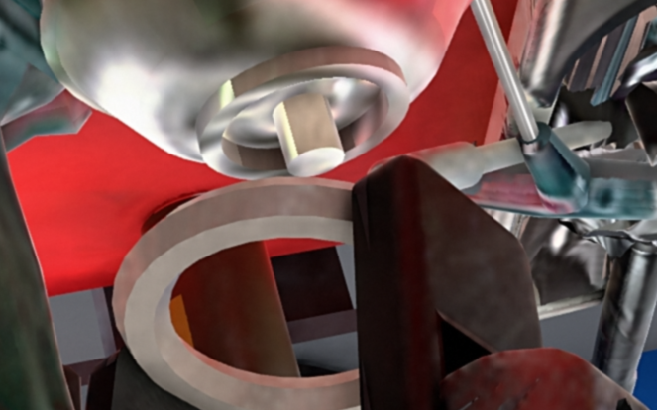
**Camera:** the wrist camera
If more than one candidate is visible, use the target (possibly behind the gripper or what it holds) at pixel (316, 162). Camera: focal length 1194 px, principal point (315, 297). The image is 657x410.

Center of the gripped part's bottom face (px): (296, 296)
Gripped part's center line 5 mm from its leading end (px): (295, 330)
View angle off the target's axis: 64 degrees
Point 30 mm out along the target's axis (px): (375, 365)
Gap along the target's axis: 24.8 mm
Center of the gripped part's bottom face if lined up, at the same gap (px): (364, 328)
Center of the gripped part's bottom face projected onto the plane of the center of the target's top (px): (245, 112)

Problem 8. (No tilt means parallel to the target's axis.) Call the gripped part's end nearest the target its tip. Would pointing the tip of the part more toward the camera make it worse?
No

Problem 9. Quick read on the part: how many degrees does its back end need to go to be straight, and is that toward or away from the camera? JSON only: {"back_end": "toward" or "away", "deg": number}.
{"back_end": "away", "deg": 21}

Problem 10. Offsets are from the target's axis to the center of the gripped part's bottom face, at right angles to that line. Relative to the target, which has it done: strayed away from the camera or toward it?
toward

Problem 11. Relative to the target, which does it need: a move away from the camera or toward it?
away

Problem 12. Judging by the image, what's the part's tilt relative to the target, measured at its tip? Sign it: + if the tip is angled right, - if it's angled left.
12°

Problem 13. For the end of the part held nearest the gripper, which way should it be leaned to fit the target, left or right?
right
